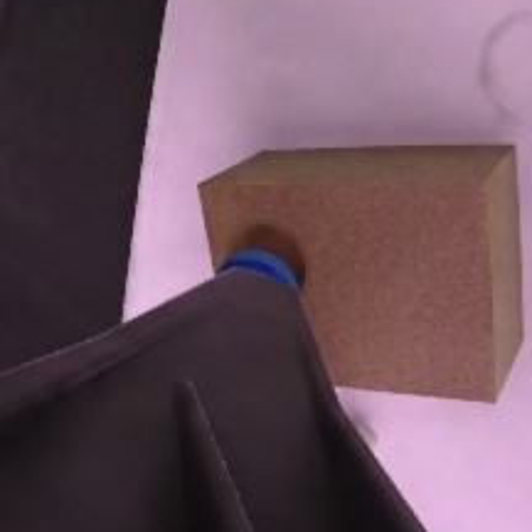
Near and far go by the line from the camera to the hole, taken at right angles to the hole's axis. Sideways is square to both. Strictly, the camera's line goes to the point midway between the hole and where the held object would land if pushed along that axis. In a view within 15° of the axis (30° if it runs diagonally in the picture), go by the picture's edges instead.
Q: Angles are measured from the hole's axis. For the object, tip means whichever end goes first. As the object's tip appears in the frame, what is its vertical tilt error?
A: Tip tilted up
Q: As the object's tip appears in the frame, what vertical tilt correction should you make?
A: Tip tilted down
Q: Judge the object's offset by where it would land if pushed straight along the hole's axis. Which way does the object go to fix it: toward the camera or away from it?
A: Away from the camera, 7.1 mm.
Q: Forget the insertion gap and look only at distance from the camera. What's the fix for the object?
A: Move it away from the camera.
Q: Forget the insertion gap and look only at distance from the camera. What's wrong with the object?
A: Too close to the camera.
